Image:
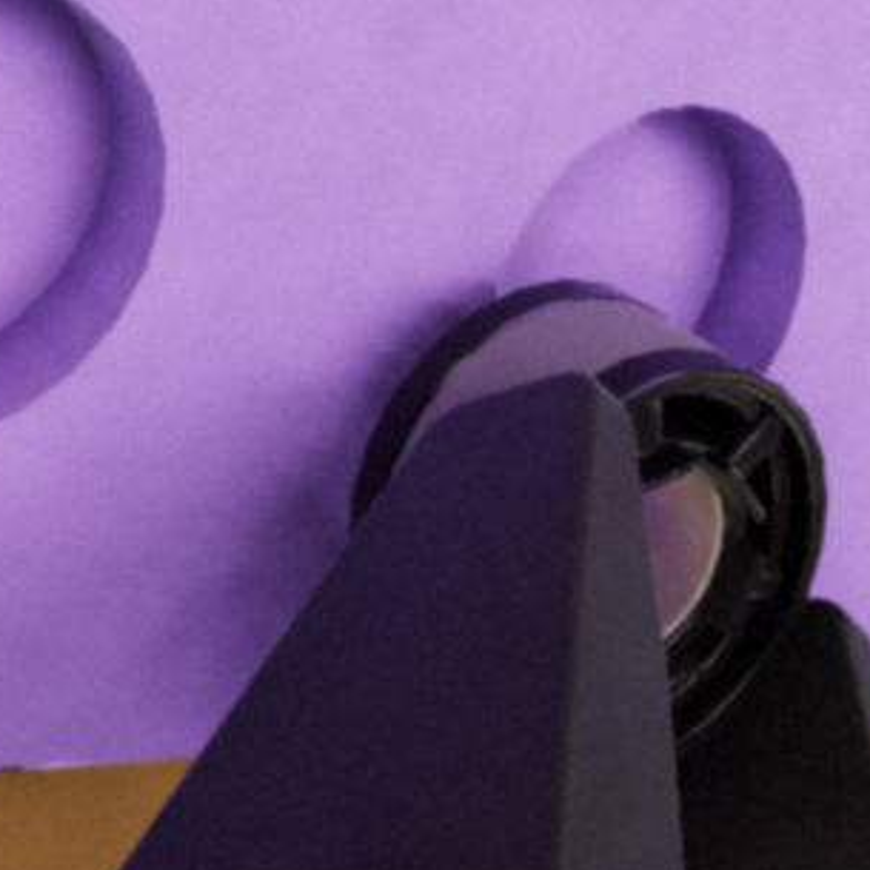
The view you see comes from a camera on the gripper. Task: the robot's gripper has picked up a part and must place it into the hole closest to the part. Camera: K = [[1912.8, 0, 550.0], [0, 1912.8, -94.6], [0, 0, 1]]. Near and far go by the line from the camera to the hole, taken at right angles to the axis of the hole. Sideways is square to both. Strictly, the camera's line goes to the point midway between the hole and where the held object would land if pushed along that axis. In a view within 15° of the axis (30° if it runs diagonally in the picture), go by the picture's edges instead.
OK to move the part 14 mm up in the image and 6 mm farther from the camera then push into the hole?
Yes. It's already straight, so go ahead.
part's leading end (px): [527, 473]
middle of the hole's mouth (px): [656, 294]
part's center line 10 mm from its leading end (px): [623, 548]
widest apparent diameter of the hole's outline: 399 px
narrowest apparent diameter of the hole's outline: 285 px
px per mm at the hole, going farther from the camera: 10.6
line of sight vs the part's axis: 45 deg
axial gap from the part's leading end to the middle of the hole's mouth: 5 mm
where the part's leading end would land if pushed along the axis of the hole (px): [482, 436]
